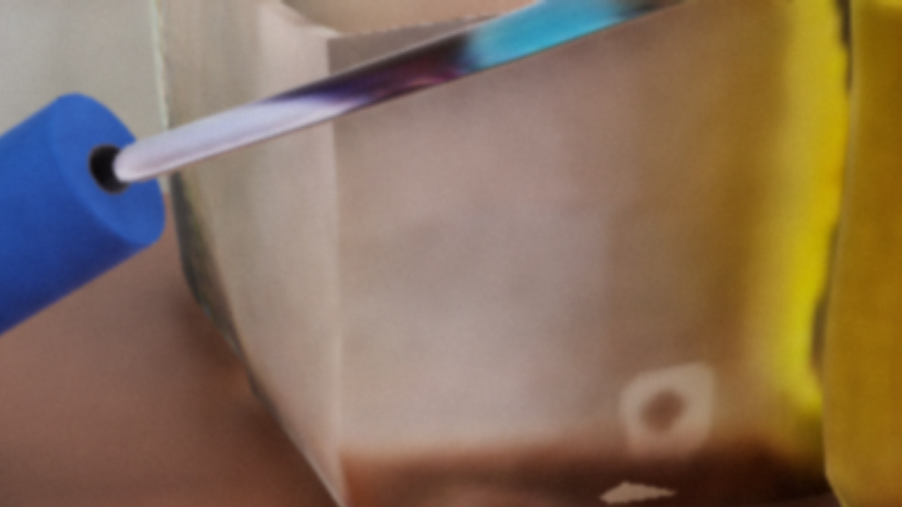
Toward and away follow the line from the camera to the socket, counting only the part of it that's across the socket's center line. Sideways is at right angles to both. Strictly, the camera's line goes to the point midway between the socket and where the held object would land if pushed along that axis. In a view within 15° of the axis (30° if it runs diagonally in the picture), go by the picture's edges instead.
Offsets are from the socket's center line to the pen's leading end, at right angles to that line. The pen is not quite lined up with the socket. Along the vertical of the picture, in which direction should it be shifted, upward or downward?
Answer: Upward
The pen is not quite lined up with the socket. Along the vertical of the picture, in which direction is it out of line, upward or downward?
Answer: Downward
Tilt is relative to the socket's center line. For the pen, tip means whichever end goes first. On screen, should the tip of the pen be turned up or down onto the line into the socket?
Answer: down
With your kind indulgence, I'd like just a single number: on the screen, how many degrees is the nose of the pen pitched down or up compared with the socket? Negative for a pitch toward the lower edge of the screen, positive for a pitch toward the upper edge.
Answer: +12°
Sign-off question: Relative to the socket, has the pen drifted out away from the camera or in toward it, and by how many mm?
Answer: In toward the camera, 4.0 mm
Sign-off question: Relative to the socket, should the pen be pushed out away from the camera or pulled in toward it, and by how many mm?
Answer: Out away from the camera, 4.0 mm
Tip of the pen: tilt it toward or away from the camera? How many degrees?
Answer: Away, 5°
